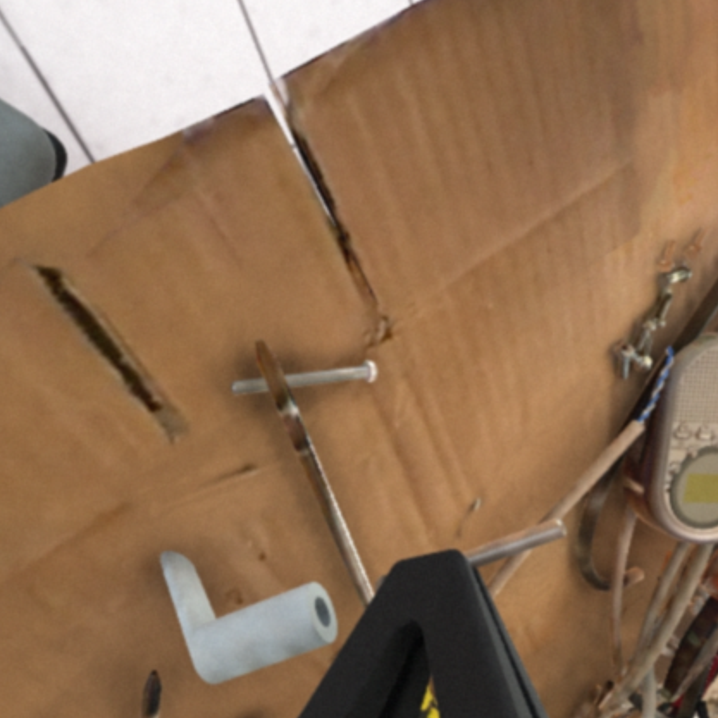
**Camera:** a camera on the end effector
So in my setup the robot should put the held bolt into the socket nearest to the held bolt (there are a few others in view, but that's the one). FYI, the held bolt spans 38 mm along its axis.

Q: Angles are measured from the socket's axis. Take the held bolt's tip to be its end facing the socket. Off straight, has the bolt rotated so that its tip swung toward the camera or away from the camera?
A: Away from the camera

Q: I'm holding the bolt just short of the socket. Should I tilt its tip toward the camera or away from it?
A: Toward the camera.

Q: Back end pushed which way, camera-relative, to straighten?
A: Away from the camera.
